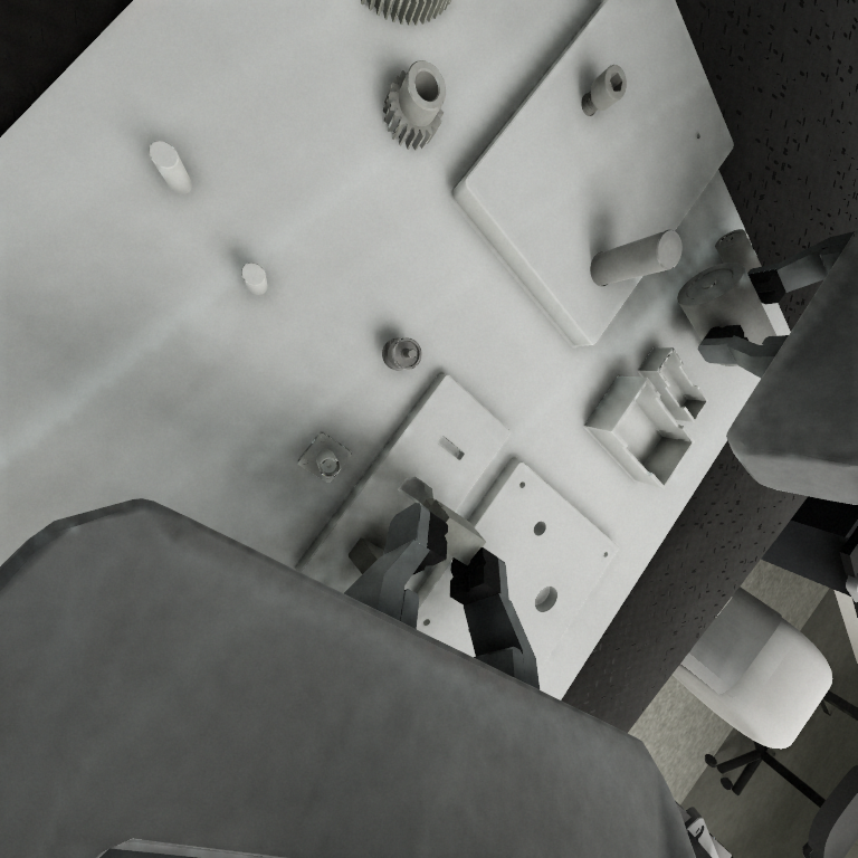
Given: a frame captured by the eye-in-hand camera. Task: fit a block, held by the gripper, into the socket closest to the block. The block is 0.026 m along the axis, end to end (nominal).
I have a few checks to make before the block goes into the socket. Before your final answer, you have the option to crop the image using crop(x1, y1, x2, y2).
crop(380, 430, 510, 560)
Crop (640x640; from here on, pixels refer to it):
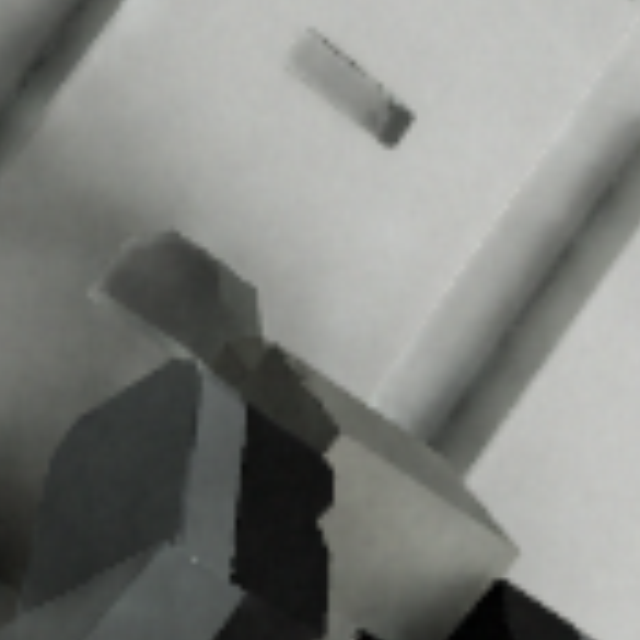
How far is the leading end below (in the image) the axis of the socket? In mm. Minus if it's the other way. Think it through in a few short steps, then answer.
Leading end at x=279, y=400, socket at x=187, y=301
Gap along the axis ≈ 15.5 mm
Pushed straight in, it lands at x=219, y=341
Its miss has a component of 44.8 px down in the image
Scale that way ≈ 9.48 px/mm
Offset = 44.8 / 9.48 = 4.7 mm
So: +4.7
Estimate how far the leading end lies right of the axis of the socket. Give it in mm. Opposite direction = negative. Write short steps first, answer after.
Leading end at x=279, y=400, socket at x=187, y=301
Gap along the axis ≈ 15.5 mm
Pushed straight in, it lands at x=219, y=341
Its miss has a component of 32.1 px right
Scale that way ≈ 9.38 px/mm
Offset = 32.1 / 9.38 = 3.4 mm
So: +3.4
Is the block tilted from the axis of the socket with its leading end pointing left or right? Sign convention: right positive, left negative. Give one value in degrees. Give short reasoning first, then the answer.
Leading end at x=279, y=400
20 mm back along its center line: x=358, y=513
If it were straight, that would be at x=375, y=494
The difference has a component of 16.4 px left
At about 11.08 px/mm, that's 16.4 / 11.08 = 1.5 mm
Its rear end leans asin(1.5 / 20) = 4° that way, so its leading end points right
So: +4
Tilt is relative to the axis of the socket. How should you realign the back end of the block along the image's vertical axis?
Tilt it up
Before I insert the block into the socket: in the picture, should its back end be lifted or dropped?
Lifted
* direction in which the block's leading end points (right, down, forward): [-0.31, -0.25, 0.92]
